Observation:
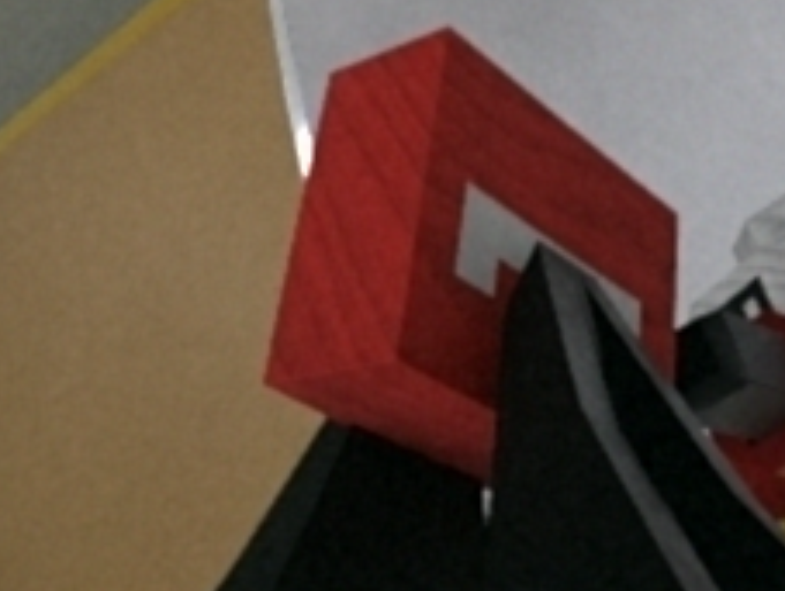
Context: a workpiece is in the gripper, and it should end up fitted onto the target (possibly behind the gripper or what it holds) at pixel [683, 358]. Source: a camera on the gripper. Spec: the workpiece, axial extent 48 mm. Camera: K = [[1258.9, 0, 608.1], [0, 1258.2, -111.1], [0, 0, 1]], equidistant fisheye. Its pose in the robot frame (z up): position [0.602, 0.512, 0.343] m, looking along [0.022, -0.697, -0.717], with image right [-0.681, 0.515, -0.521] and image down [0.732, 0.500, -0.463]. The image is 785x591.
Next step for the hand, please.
Swing the workpiece's tail end 9° down in the image and 7° toward the camera, pivoting on its leading end. Roll it 14° counterclockwise, as seen from its tail end. Shift the workpiece 3.3 mm up in the image and 5.9 mm toward the camera. Then slide it straight on.
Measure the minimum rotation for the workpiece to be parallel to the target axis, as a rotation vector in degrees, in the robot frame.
[-11, 4, 0]
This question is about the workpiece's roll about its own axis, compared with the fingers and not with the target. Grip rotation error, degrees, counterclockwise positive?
-15°
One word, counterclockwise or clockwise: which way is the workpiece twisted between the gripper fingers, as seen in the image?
clockwise
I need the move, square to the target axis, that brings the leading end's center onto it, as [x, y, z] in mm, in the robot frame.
[-5.8, 3.4, 0.0]
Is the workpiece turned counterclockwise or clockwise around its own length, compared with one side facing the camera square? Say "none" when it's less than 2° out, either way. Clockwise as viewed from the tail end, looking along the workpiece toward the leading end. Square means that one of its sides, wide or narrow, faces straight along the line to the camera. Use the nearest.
counterclockwise
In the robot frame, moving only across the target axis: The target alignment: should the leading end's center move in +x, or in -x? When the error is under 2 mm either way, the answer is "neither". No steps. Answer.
-x
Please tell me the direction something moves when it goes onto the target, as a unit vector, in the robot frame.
[0.00, 0.00, -1.00]
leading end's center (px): (613, 362)
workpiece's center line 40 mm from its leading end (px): (406, 232)
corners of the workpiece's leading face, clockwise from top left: (565, 244), (680, 212), (671, 498), (542, 515)
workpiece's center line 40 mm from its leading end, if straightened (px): (415, 295)
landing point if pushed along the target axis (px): (638, 369)
